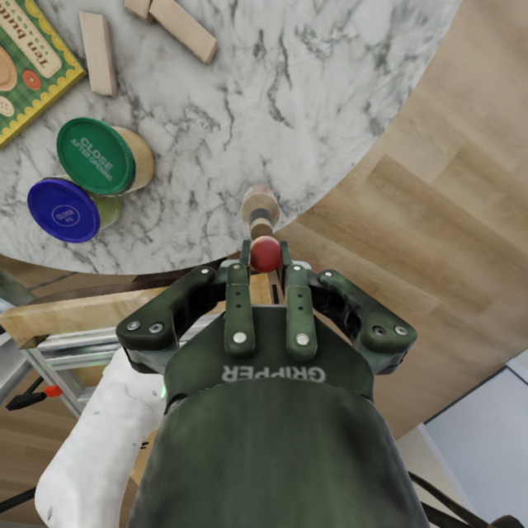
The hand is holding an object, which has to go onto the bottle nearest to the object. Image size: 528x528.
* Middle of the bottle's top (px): (261, 234)
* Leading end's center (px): (265, 251)
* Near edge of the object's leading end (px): (263, 235)
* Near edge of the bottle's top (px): (260, 223)
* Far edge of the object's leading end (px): (266, 265)
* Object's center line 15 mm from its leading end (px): (266, 255)
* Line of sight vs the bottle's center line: 19°
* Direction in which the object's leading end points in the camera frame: [-0.04, -0.30, 0.95]

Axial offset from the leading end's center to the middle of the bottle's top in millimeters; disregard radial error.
Can't tell exactly at this size: roughly 20 to 43 mm. A closer look would settle it.
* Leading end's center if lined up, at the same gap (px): (262, 248)
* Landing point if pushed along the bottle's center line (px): (263, 236)

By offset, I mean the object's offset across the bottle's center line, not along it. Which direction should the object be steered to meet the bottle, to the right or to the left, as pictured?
It should be steered to the left.

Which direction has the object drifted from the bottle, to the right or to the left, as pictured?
It has drifted to the right.

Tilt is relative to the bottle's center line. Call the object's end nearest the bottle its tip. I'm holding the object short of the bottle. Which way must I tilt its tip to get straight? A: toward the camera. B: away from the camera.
A

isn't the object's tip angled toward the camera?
no

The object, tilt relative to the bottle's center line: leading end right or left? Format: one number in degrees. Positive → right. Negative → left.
-1
